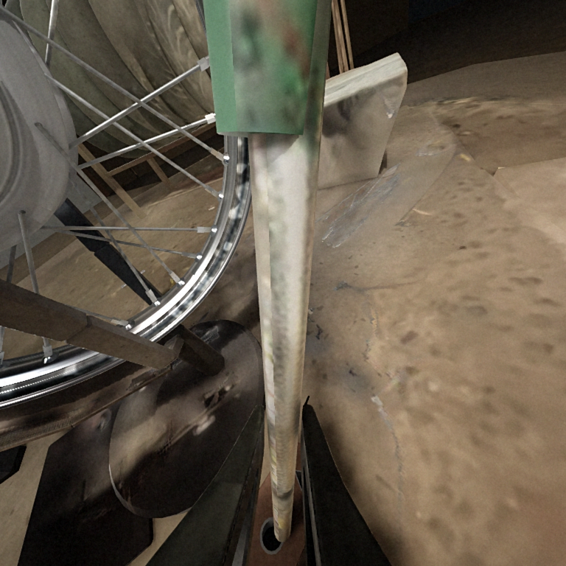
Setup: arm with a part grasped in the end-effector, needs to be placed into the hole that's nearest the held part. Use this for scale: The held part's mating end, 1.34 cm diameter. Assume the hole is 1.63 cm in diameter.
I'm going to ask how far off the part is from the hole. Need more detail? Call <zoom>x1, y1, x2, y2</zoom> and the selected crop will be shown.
<zoom>230, 466, 330, 566</zoom>
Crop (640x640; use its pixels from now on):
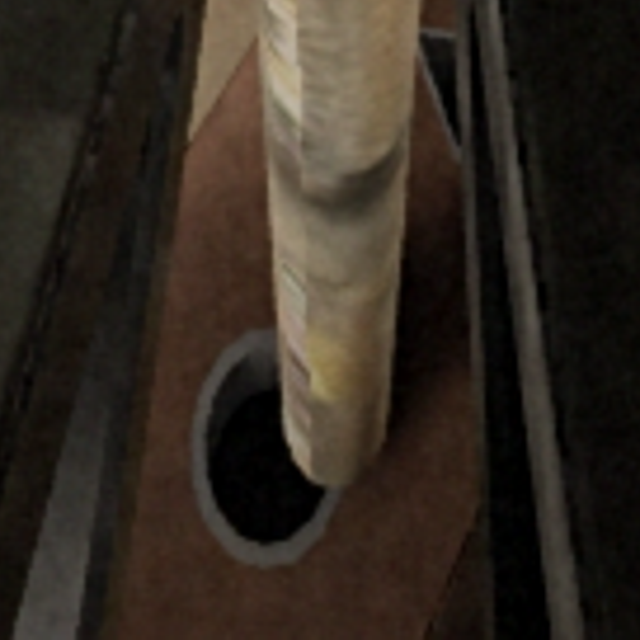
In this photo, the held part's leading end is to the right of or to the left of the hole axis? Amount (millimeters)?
Right, 8 mm
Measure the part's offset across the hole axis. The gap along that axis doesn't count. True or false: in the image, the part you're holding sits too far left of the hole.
False
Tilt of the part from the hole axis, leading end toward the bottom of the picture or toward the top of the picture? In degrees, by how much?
Down, 1°
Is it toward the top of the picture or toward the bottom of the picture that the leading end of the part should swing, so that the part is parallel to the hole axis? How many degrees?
Up, 1°
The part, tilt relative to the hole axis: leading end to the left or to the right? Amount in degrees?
0°
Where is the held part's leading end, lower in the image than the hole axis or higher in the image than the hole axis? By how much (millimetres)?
Higher, 3 mm
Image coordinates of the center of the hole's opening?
(269, 441)
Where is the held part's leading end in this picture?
(335, 407)
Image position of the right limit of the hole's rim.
(334, 441)
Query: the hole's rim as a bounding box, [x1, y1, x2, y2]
[204, 347, 333, 543]
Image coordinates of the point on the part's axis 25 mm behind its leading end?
(337, 351)
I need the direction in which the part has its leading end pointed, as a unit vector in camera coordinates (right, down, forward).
[-0.01, 0.86, 0.51]
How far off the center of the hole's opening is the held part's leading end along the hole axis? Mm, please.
Can't tell exactly when looking along the axis: probably 0 to 22 mm. A look from the side would settle it.
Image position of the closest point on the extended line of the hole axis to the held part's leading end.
(269, 439)
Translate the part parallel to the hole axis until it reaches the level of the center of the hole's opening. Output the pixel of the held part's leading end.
(335, 409)
